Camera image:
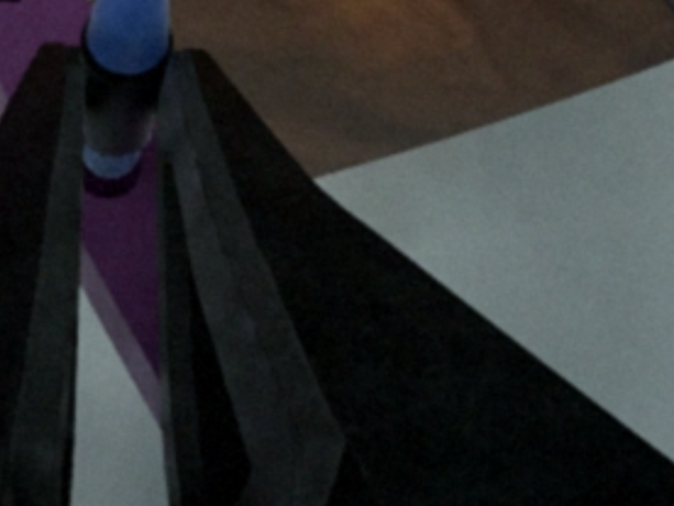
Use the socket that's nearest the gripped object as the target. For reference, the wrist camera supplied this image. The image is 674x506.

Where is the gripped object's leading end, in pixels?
(110, 151)
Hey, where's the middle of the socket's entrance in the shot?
(106, 164)
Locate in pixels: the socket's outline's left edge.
(71, 159)
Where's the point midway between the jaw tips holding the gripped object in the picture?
(121, 80)
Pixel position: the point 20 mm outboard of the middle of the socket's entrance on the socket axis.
(112, 122)
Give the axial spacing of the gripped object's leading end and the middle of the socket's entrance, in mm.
12.9 mm
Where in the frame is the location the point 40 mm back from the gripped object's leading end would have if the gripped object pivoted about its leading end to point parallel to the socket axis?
(125, 36)
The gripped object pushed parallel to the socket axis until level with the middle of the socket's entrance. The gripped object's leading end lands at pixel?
(106, 176)
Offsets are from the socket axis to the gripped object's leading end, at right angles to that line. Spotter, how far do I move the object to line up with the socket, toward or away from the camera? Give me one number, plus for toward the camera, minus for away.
-2.0 mm
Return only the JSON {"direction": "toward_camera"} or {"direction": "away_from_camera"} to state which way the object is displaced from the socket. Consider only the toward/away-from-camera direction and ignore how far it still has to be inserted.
{"direction": "toward_camera"}
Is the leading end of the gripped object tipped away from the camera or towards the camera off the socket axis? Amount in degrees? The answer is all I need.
Towards, 1°
